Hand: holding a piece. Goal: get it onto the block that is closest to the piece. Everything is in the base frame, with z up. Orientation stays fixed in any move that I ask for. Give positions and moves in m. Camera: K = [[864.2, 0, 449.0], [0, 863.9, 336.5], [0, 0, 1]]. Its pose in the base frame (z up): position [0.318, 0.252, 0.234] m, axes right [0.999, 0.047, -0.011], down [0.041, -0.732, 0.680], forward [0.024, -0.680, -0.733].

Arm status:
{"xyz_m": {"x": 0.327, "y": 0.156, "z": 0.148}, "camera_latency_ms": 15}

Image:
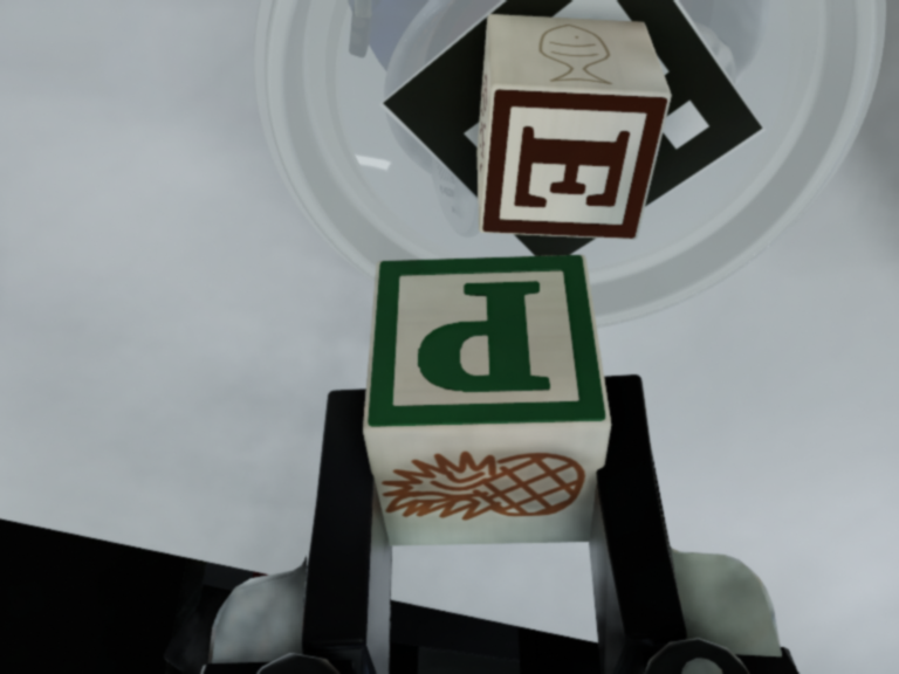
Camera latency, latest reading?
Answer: 15 ms

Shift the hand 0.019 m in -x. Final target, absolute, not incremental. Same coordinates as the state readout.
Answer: {"x": 0.308, "y": 0.156, "z": 0.148}

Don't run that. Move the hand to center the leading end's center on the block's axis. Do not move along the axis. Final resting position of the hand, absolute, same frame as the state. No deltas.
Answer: {"x": 0.342, "y": 0.165, "z": 0.148}
